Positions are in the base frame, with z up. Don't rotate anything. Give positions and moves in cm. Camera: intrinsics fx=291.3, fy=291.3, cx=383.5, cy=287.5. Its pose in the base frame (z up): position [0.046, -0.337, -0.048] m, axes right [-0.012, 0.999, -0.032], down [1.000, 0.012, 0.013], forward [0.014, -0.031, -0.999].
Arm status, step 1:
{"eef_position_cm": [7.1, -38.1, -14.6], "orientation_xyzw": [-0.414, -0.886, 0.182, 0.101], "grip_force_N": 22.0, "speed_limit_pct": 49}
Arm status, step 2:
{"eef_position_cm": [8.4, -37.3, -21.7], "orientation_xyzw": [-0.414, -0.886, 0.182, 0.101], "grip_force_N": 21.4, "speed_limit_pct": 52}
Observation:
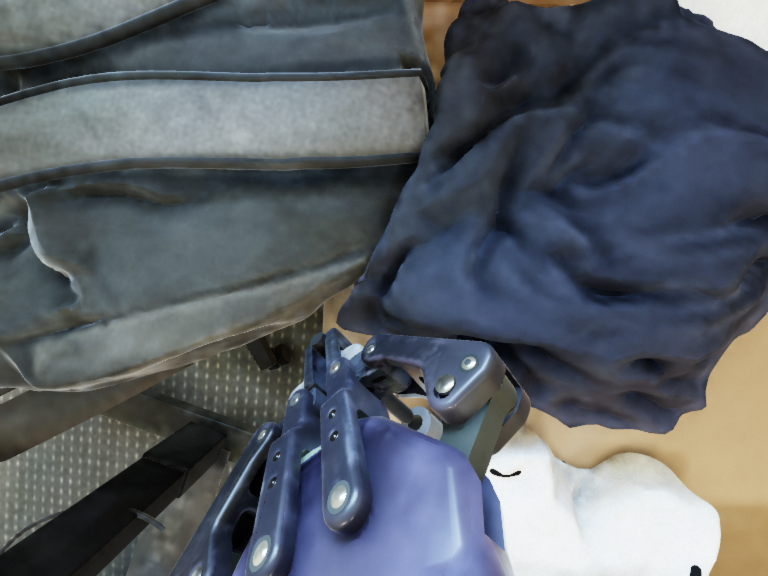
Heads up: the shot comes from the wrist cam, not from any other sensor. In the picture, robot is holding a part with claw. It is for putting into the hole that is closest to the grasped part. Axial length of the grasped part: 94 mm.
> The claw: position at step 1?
[7.1, -38.1, -14.6]

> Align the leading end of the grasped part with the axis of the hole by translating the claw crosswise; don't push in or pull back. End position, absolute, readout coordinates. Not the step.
[8.4, -37.1, -21.5]
